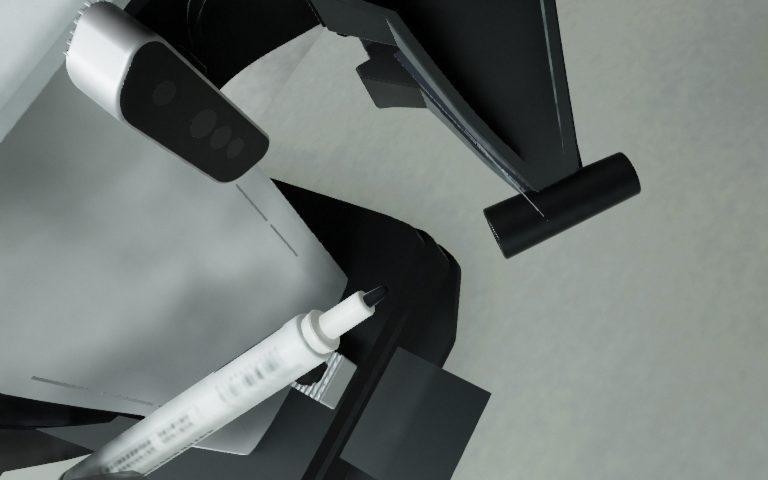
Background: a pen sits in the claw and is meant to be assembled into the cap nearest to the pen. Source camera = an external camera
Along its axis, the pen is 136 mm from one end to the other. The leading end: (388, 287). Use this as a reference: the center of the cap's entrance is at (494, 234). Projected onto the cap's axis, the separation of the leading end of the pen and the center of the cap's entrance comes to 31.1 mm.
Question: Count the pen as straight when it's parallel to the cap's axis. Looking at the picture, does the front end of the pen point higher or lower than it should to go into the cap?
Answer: higher

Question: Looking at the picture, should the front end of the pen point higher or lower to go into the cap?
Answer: lower

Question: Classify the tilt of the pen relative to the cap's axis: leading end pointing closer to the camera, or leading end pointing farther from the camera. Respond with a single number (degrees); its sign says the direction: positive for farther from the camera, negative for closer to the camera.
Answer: -13

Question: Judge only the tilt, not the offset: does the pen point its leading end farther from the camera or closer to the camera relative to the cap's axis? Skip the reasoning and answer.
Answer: Closer

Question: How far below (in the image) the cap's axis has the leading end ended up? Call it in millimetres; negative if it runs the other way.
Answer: 0.9

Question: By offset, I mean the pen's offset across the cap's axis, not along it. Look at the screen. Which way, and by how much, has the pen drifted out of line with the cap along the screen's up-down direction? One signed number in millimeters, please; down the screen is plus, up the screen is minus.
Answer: +0.9 mm

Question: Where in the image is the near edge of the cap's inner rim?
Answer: (494, 234)

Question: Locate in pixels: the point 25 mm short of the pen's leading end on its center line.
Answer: (318, 333)

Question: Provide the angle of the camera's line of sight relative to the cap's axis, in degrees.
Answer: 89

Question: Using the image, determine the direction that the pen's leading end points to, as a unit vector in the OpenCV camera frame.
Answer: [0.78, -0.53, -0.34]

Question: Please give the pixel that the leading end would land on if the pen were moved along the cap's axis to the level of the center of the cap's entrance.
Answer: (495, 237)

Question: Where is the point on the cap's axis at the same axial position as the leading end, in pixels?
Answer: (386, 285)
